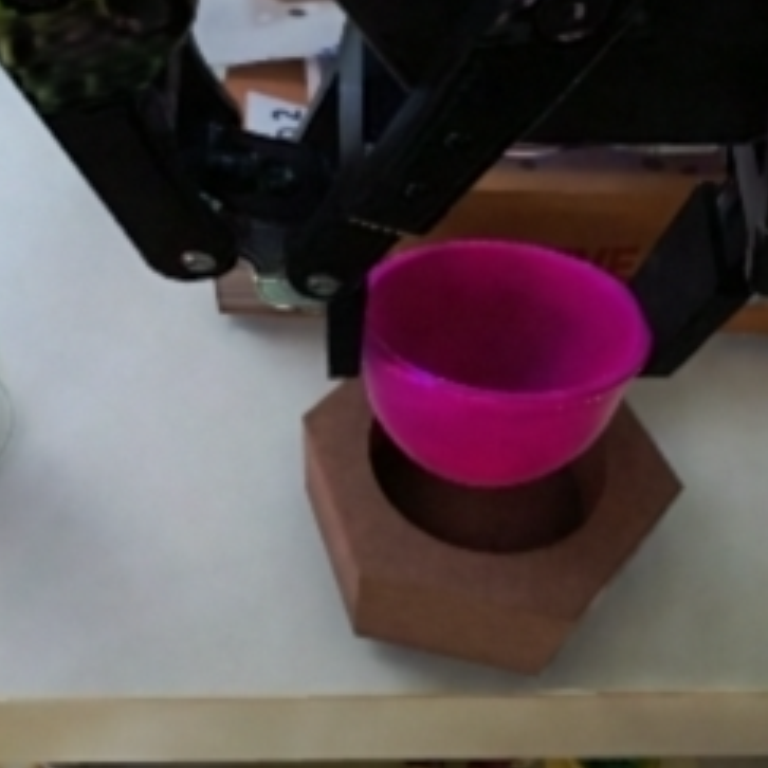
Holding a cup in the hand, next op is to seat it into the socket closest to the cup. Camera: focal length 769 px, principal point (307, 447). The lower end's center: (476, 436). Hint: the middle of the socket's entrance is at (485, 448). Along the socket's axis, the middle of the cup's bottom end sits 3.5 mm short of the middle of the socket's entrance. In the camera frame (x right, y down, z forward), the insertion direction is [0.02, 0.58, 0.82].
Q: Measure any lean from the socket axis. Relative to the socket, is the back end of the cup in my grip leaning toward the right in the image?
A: No
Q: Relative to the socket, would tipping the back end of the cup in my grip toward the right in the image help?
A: Yes
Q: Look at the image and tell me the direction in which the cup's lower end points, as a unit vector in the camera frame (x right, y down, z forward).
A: [0.01, 0.74, 0.67]
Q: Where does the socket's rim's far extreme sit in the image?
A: (509, 364)
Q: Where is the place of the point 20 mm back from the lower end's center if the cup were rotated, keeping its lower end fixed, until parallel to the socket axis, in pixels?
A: (490, 381)
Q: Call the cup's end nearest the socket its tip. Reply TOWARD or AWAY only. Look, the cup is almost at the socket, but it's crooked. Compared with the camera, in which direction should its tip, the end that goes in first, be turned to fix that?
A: AWAY
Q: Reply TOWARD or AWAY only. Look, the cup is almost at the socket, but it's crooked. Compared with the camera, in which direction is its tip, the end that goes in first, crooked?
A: TOWARD
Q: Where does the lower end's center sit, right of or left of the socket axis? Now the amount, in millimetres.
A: 2.9 mm left
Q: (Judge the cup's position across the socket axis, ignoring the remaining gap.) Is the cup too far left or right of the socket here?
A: left
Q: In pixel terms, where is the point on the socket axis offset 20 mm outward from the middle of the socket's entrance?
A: (501, 395)
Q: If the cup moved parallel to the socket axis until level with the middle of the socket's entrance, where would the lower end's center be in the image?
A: (473, 445)
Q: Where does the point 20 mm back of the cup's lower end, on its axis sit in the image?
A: (488, 367)
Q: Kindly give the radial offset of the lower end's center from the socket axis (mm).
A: 2.9
